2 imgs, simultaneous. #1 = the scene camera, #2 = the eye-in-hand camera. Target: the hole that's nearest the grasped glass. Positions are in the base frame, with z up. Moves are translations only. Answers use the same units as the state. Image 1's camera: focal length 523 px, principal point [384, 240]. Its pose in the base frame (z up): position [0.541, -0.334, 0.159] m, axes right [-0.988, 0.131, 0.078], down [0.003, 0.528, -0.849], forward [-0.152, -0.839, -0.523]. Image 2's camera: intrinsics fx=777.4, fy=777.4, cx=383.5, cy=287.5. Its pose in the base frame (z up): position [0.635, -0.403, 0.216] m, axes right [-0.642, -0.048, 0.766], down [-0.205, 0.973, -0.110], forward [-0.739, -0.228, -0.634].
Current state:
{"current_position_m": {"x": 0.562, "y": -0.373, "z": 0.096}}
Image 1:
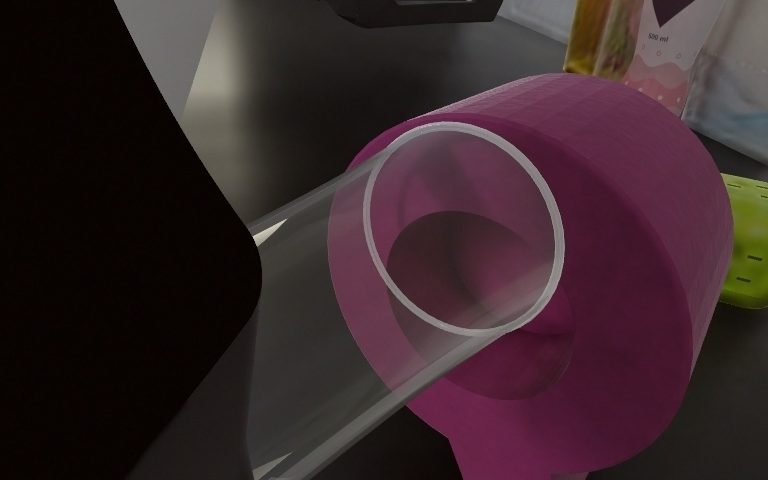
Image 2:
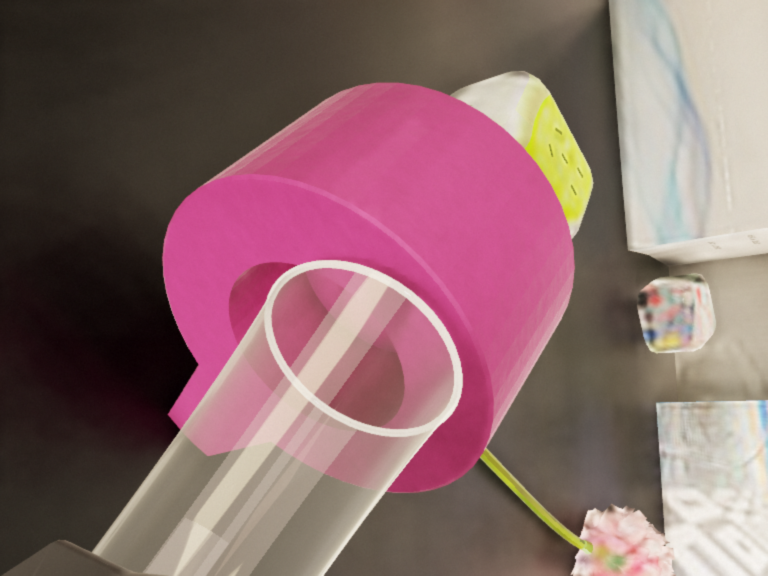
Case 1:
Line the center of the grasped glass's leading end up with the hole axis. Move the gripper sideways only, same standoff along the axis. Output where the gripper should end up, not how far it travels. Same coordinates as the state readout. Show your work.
Now at {"x": 0.562, "y": -0.373, "z": 0.096}
Move by {"x": -0.003, "y": 0.003, "z": -0.023}
x: 0.562 - 0.003 = 0.559
y: -0.373 + 0.003 = -0.370
z: 0.096 - 0.023 = 0.073
Final answer: {"x": 0.559, "y": -0.370, "z": 0.073}
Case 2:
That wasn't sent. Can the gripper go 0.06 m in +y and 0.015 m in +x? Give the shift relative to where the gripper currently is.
{"x": 0.015, "y": 0.060, "z": 0.000}
